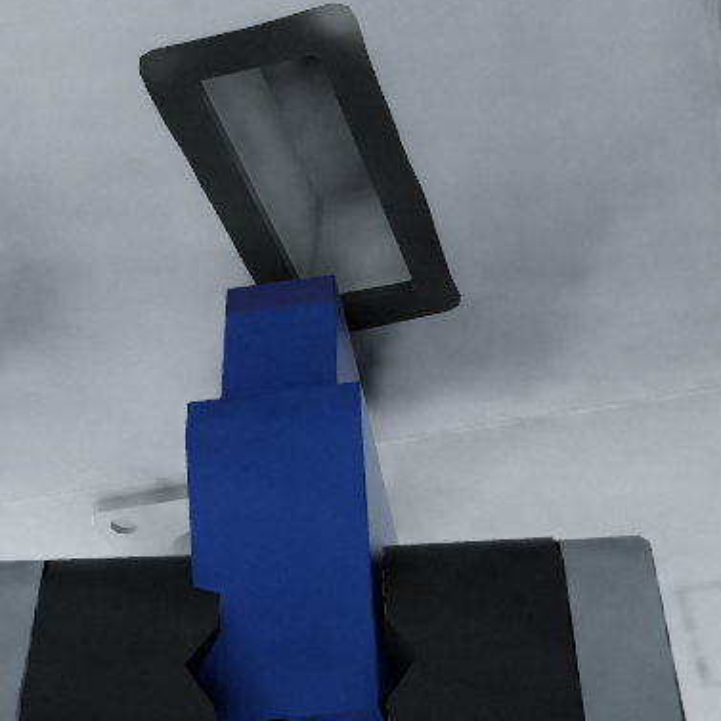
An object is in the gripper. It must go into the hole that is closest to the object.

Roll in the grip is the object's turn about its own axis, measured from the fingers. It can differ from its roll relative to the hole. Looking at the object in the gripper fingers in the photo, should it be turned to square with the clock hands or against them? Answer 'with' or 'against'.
with
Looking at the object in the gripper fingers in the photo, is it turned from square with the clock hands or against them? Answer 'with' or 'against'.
against
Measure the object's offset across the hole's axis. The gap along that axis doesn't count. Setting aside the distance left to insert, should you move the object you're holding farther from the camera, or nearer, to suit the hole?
Nearer
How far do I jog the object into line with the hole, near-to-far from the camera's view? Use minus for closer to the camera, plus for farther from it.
-13.2 mm
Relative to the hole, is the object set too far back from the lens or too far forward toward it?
Too far back from the lens, 13.2 mm.
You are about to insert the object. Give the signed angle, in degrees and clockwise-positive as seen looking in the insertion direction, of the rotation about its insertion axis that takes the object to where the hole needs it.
-9°
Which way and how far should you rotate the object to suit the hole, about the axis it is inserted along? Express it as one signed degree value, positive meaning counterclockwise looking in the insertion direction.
+9°
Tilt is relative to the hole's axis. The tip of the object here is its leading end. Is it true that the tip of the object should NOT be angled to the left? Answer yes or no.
yes
